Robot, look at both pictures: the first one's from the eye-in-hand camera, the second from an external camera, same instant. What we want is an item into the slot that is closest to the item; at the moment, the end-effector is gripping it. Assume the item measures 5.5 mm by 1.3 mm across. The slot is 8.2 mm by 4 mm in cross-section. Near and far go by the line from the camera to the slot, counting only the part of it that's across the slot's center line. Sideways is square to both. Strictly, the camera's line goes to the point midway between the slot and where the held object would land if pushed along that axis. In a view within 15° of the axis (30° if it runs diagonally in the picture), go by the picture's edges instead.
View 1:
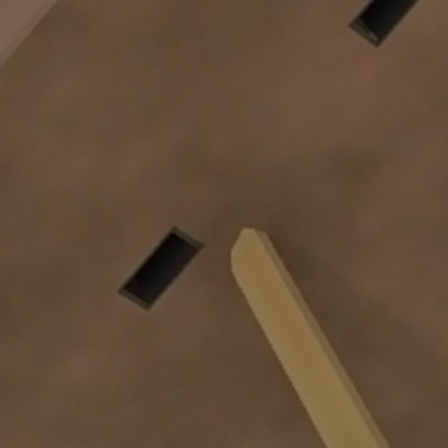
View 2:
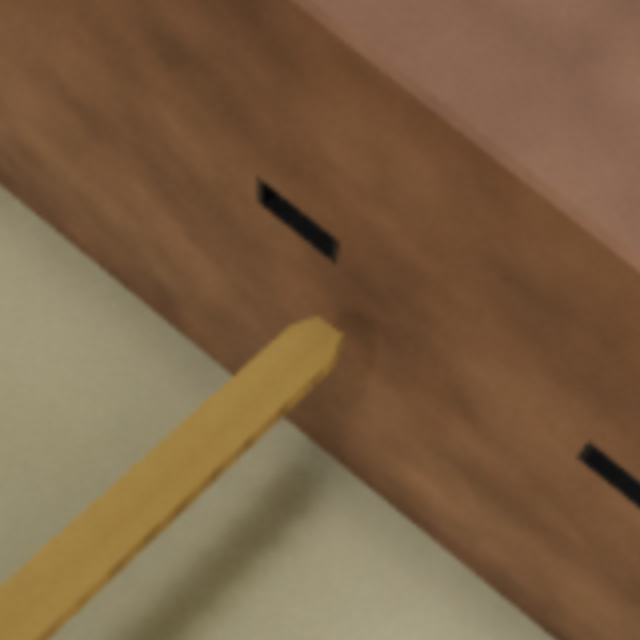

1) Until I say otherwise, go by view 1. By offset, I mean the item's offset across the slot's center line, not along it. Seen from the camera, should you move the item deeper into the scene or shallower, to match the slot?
Deeper
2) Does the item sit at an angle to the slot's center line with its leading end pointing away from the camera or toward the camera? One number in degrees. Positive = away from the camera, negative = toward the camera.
-2
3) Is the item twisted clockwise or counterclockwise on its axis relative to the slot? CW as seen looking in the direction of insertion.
Counterclockwise
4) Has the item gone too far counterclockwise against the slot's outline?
Yes
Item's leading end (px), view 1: (242, 241)
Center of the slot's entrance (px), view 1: (160, 268)
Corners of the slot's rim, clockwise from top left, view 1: (171, 231), (198, 248), (149, 305), (122, 288)
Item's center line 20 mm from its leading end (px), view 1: (304, 352)
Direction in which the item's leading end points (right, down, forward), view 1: [-0.32, -0.44, 0.84]
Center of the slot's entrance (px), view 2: (297, 221)
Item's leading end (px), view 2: (331, 328)
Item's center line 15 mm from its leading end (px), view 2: (196, 453)
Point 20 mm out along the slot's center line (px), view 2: (116, 377)
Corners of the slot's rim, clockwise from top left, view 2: (263, 182), (333, 238), (331, 259), (263, 204)
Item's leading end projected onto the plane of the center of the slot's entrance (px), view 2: (370, 290)
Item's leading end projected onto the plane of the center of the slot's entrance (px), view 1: (227, 216)
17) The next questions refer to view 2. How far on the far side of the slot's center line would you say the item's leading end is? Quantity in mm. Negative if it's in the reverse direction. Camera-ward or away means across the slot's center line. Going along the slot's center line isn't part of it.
-0.7
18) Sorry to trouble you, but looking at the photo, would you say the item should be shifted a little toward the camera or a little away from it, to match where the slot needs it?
away
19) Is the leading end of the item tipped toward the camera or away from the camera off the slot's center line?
Toward
